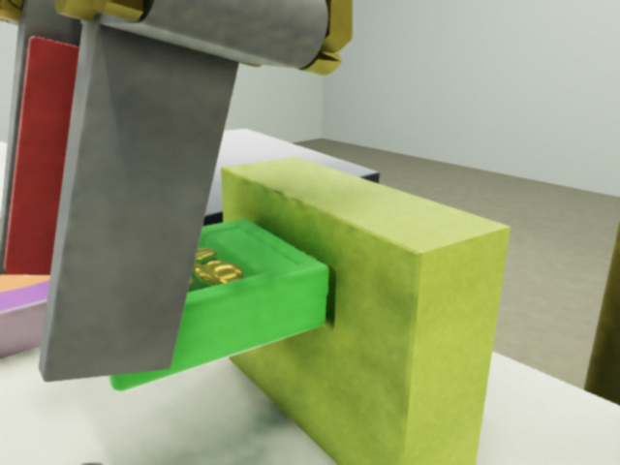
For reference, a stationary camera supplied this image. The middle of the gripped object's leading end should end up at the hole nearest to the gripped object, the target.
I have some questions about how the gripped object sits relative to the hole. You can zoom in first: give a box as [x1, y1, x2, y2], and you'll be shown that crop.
[140, 150, 380, 390]
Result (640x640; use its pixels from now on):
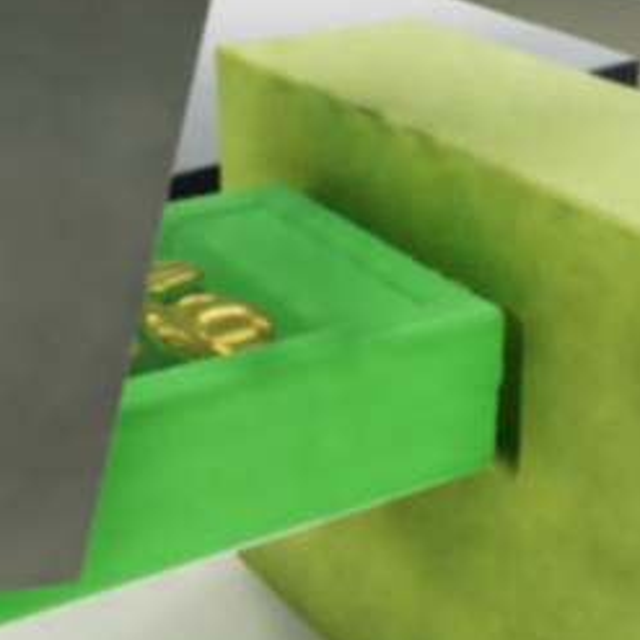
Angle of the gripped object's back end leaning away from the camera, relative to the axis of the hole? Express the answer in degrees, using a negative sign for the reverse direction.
1
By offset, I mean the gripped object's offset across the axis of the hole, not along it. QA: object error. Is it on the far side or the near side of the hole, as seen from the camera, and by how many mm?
Near side, 1.2 mm
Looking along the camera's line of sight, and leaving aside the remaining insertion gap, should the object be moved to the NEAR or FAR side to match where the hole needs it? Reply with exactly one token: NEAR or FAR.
FAR
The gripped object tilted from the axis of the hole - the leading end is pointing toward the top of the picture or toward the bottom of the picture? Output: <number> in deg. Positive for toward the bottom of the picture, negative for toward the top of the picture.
1
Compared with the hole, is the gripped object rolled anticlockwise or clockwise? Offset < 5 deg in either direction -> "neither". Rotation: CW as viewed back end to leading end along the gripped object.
neither
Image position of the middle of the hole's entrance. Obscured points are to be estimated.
(391, 327)
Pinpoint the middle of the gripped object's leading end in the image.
(386, 309)
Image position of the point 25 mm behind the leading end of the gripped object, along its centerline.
(163, 365)
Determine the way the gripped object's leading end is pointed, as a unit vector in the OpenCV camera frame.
[0.82, -0.18, 0.54]
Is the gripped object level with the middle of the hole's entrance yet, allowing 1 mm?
Yes
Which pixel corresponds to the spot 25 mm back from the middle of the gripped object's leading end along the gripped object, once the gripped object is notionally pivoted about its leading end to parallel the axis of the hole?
(165, 368)
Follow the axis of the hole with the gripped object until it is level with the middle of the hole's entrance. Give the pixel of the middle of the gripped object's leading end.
(392, 308)
